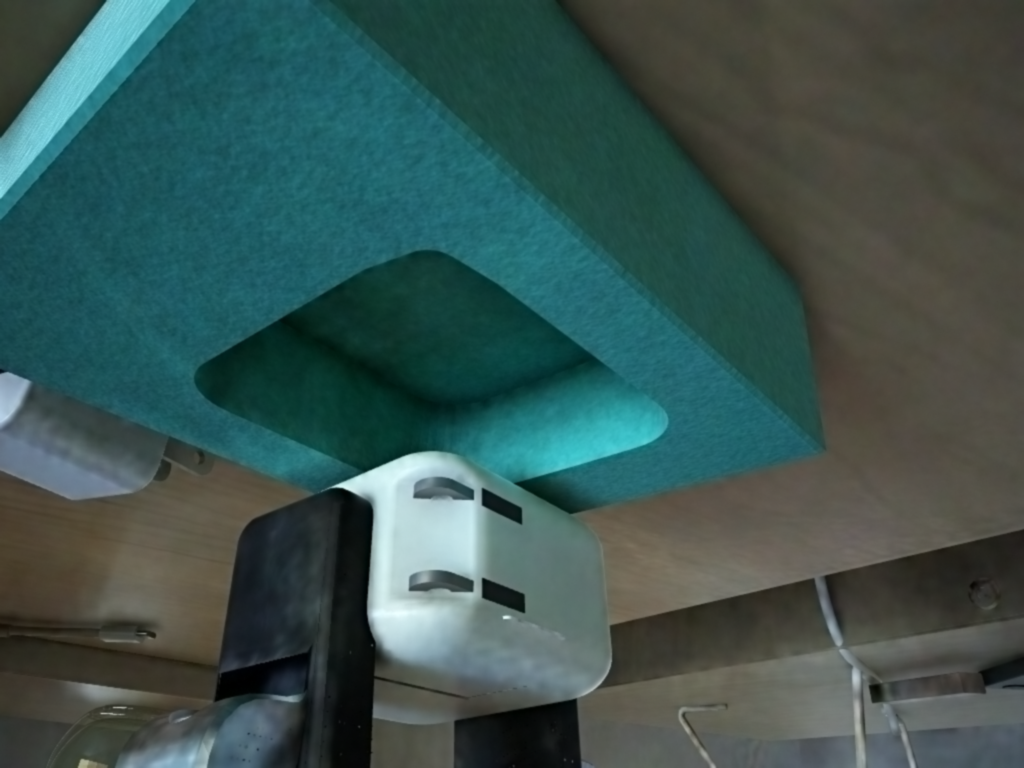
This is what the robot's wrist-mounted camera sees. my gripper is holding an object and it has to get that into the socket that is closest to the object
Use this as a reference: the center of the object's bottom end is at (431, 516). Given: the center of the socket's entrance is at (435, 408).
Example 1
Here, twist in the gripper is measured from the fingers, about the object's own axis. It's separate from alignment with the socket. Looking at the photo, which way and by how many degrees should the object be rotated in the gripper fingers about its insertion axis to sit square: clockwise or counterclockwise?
clockwise, 3°
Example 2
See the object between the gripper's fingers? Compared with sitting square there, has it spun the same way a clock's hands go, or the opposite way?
It has spun the opposite way to a clock's hands, by 3°.
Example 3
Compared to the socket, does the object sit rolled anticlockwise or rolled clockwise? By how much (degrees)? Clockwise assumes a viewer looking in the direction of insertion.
3 degrees clockwise
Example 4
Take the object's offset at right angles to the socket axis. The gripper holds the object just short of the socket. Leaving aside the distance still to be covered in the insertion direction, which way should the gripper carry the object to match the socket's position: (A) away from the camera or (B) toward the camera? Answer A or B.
B
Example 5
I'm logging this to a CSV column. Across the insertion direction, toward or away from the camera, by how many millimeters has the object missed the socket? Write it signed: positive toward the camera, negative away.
-33.9
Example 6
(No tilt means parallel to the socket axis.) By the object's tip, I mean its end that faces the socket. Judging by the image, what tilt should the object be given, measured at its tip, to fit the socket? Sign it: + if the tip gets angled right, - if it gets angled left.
4°
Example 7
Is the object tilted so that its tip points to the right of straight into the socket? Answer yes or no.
no
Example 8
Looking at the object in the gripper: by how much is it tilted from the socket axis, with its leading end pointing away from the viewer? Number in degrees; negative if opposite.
4
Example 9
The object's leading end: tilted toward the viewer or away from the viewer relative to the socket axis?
away
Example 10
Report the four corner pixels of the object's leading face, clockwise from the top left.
(256, 511), (437, 432), (597, 521), (427, 574)
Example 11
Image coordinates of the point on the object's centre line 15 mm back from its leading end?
(428, 605)
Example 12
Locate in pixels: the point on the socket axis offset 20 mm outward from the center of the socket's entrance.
(417, 556)
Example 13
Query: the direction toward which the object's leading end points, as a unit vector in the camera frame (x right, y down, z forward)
[-0.02, -0.84, 0.55]
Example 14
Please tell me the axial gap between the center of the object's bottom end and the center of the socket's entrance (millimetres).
2.5
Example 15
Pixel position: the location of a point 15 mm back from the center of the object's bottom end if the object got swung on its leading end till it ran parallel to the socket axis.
(421, 606)
